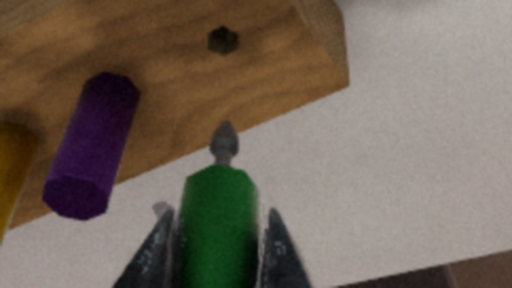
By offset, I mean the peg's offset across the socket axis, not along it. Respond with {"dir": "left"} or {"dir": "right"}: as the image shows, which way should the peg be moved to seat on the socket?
{"dir": "left"}
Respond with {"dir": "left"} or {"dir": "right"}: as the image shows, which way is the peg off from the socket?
{"dir": "right"}
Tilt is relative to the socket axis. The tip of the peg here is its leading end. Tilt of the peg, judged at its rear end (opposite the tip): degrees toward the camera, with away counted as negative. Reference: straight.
6°
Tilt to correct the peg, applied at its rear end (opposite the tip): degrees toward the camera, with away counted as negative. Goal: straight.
-6°
